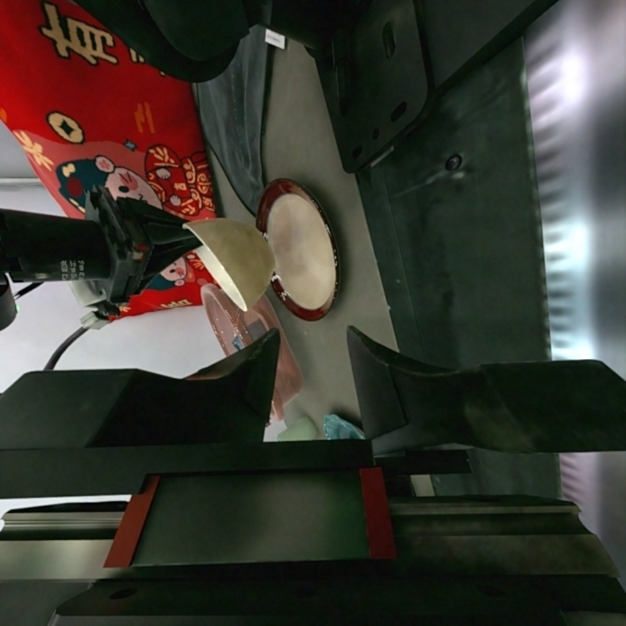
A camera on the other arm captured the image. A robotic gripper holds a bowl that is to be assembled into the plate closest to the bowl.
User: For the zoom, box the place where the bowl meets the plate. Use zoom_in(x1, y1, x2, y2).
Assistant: zoom_in(120, 90, 420, 390)
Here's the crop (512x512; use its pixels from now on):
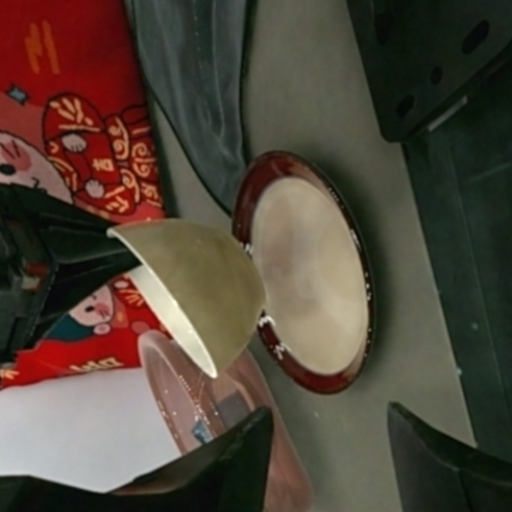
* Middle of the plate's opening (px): [288, 290]
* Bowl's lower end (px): [238, 270]
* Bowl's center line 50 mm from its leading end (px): [184, 301]
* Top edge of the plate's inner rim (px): [254, 164]
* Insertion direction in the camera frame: [0.77, -0.37, 0.52]
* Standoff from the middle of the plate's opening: 38.7 mm
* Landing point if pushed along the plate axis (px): [279, 261]
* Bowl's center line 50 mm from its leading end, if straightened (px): [176, 284]

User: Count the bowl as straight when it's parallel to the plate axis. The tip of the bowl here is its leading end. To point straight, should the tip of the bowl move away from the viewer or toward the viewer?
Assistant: away

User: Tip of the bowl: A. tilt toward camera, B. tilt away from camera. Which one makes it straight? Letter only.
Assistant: B

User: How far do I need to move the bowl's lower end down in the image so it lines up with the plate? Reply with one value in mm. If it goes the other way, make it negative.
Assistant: 25.0

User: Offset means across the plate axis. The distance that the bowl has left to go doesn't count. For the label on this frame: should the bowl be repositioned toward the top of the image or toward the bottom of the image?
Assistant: Bottom

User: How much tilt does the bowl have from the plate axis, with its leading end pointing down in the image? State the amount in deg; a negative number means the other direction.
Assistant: -15

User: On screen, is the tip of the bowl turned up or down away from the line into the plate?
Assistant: up
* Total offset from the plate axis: 25.1 mm
